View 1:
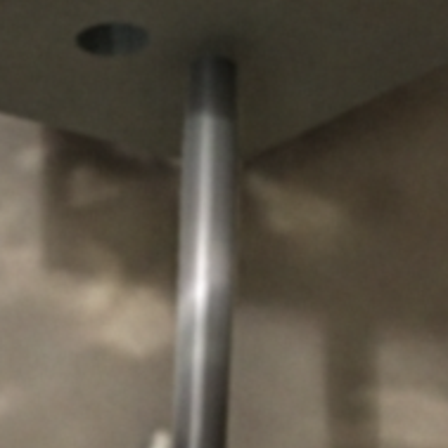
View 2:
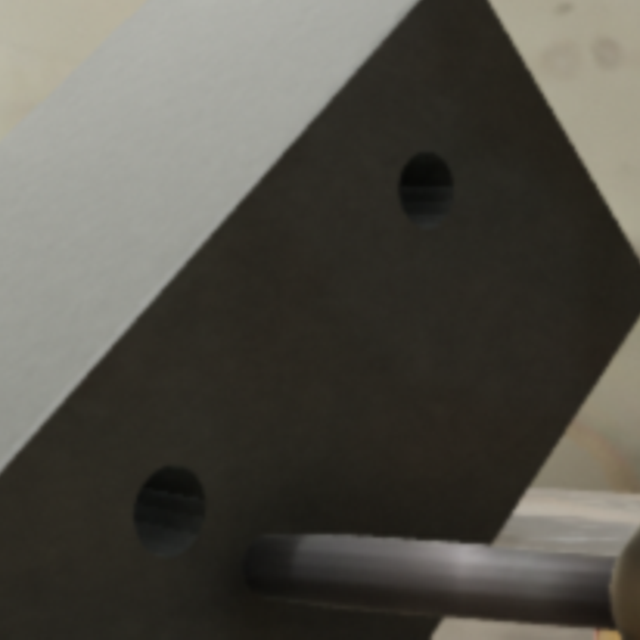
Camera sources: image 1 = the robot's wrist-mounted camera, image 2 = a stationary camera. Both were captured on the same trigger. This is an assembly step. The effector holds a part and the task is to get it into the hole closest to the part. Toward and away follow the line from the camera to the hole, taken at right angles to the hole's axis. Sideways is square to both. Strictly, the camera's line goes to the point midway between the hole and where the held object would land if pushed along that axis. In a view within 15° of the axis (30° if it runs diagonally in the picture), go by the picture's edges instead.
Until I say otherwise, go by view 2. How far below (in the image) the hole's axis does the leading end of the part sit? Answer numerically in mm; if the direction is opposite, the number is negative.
2.3
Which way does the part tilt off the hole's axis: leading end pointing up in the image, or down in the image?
Down
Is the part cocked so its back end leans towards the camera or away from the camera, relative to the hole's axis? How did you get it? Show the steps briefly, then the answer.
If it were straight, the part would be seen about 41° from end-on
It's seen about 38° from end-on
Its back end leans 41 - 38 = 3° towards the camera, so its leading end points away from the camera
Answer: Towards
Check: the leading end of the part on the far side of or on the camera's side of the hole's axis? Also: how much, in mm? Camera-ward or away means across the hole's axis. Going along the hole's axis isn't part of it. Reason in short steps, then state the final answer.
View 2: leading end at [259, 565], hole at [170, 510]
View 1: leading end at [213, 60], hole at [113, 39]
Let g be the gap along the axis, d the offset away from view 2's camera, and s the offset downward in view 2
s ≈ 2.3 mm
In view 2 it looks 7.3 mm out along the axis: 0.62 g + 0.79 d - 0.01 s = 7.3
In view 1 it looks 1.9 mm out along the axis: 0.89 g + 0.01 d + 0.46 s = 1.9
Solving: g = 0.8 mm, d = 8.6 mm
Answer: Far side, 8.6 mm
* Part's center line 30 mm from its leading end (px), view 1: [206, 384]
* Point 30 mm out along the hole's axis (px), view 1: [119, 379]
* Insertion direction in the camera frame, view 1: [-0.02, -0.98, 0.19]
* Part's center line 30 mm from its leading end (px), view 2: [558, 588]
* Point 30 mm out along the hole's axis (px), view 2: [475, 577]
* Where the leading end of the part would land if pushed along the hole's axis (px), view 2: [252, 563]
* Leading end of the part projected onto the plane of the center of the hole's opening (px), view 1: [213, 51]
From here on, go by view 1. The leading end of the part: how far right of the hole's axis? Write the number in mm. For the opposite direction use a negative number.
8.5
